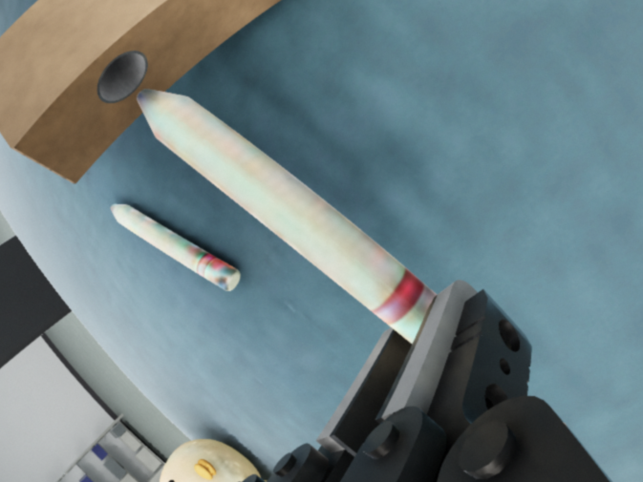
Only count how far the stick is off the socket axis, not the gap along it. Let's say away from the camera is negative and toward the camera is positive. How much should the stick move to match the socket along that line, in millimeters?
+2.5 mm

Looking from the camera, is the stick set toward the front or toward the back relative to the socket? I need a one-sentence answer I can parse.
It is set toward the back.

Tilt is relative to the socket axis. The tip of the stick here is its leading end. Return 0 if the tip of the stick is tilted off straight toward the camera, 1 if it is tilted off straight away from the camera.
0

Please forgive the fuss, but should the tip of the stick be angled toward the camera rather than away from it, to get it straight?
No

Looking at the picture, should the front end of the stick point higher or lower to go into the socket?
higher

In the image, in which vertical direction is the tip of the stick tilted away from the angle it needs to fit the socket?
Down
